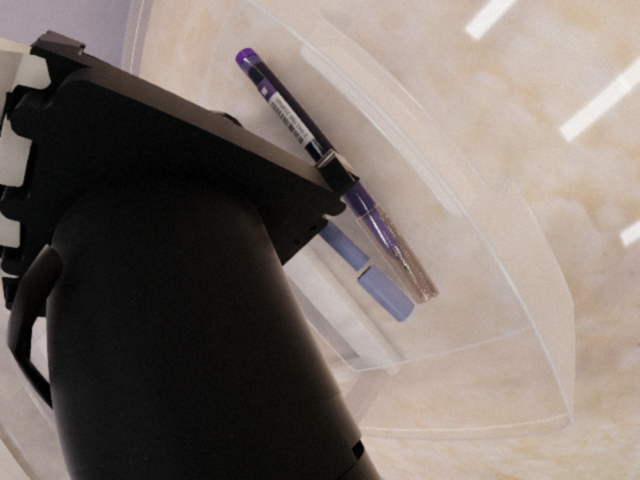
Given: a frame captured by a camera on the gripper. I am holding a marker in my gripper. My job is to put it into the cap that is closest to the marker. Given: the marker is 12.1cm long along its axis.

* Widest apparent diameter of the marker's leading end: 19 px
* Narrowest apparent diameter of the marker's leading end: 1 px
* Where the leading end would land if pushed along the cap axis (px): [367, 269]
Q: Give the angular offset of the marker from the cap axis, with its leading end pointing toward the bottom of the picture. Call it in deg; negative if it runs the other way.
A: 0
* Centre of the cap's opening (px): [364, 272]
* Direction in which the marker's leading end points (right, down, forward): [0.71, 0.69, -0.10]
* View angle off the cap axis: 86 deg
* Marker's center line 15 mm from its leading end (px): [341, 243]
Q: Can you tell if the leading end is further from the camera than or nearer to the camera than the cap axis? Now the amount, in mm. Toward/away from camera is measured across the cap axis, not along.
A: Unclear from this view: probably between 11.0 mm nearer and 17.0 mm further. I'd look again from closer, or from another side.
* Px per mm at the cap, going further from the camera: 0.2
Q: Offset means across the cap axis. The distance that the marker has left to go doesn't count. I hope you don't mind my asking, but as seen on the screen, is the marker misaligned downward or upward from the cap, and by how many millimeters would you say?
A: Upward, 2.4 mm
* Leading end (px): [363, 265]
